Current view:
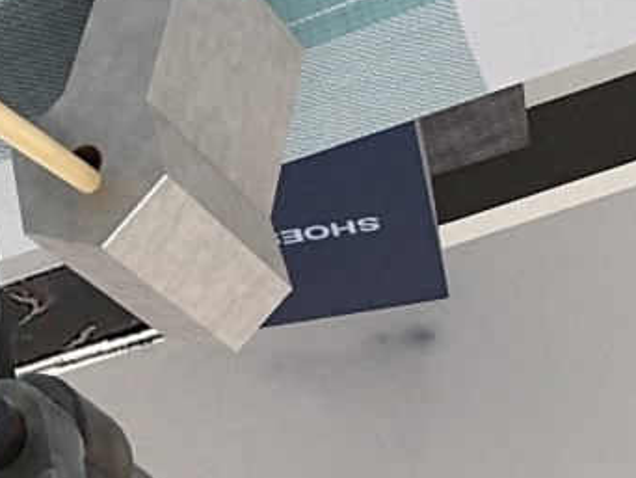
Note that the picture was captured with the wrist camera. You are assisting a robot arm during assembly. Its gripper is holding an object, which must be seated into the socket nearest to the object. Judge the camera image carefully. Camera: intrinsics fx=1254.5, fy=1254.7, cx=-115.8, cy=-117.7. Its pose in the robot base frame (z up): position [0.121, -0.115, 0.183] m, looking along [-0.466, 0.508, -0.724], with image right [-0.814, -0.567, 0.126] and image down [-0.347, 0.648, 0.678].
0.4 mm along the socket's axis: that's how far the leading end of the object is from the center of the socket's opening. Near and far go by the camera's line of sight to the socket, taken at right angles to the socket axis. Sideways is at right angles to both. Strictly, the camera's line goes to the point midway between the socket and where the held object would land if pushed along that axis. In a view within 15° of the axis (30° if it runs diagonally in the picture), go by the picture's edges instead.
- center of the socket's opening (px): (84, 163)
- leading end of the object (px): (88, 180)
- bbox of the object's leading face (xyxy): [76, 167, 101, 193]
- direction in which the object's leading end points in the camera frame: [0.50, 0.44, 0.75]
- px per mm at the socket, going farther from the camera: 4.3
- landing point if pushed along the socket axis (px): (90, 181)
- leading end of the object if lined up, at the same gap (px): (82, 162)
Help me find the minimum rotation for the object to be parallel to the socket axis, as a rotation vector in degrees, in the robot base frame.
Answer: [4, 10, 3]
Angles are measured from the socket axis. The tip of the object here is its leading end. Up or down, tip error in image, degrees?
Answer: Up 2°
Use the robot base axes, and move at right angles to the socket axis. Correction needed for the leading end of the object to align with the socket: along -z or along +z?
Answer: -z
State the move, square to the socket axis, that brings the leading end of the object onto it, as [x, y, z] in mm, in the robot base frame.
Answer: [0.0, 0.1, -4.2]
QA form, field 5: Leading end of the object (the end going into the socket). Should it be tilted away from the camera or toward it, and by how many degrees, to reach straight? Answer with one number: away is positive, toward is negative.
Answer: -11°
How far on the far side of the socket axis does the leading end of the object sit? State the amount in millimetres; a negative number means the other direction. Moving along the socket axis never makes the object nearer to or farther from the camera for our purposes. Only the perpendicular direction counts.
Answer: -3.7
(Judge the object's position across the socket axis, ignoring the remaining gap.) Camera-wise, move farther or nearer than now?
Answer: Farther
